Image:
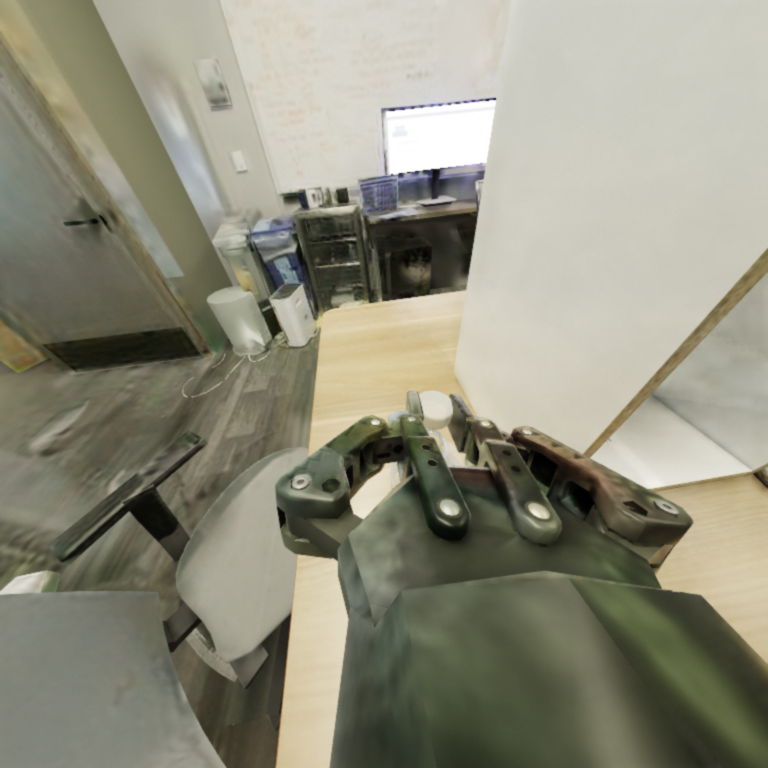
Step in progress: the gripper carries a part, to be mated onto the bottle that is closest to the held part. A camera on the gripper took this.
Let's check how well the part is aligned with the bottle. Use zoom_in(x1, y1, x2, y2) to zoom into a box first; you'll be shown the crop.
zoom_in(380, 360, 480, 460)
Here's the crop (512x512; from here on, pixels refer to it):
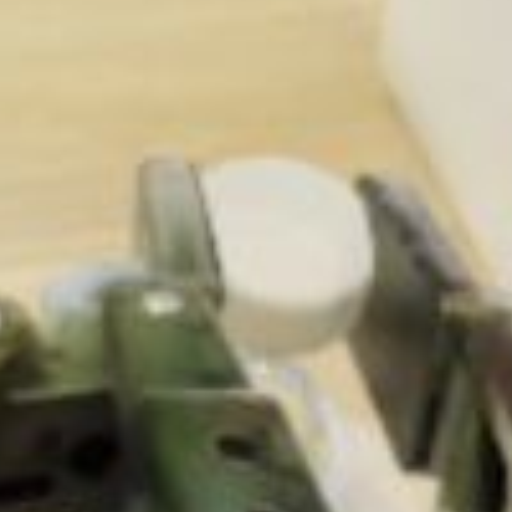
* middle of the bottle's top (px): (256,393)
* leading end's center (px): (267,278)
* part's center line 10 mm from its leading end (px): (281,229)
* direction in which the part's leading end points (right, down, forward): [-0.04, 0.71, 0.70]
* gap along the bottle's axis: 25.4 mm
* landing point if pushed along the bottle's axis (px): (257,389)
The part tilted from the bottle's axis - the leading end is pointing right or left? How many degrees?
left, 6°
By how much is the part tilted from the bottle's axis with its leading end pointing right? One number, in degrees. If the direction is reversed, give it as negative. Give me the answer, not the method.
-6
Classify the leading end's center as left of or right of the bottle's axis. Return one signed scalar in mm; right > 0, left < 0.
0.0
